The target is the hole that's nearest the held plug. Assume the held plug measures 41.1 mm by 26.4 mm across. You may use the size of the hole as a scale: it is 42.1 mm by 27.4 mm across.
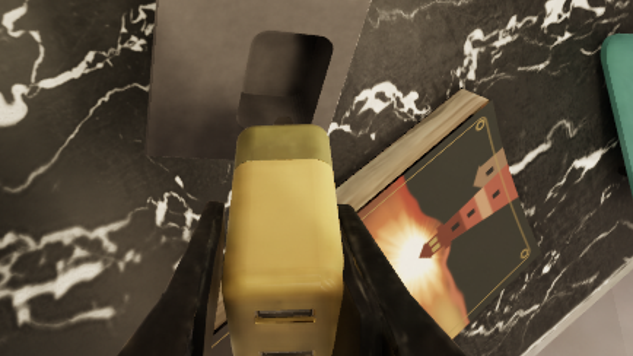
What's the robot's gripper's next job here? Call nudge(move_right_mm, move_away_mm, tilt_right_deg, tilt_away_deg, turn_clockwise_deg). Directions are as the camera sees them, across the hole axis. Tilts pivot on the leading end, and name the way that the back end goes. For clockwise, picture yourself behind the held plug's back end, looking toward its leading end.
nudge(2.3, -13.1, 6, 0, 13)
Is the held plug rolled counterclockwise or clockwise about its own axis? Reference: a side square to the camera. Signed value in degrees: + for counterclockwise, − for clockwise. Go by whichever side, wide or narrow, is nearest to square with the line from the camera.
1
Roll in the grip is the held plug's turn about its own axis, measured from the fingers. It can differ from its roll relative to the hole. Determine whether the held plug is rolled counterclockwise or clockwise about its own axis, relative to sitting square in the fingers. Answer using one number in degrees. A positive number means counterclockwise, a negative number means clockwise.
6
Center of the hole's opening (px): (283, 85)
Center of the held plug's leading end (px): (284, 132)
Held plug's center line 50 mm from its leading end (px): (285, 283)
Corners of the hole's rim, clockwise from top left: (253, 28), (337, 37), (308, 133), (234, 128)
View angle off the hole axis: 39°
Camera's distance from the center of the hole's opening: 15.7 cm
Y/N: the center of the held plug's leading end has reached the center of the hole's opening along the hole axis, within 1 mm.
No
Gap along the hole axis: 8.4 mm
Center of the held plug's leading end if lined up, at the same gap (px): (286, 101)
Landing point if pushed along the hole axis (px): (281, 114)
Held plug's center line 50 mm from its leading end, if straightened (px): (307, 280)
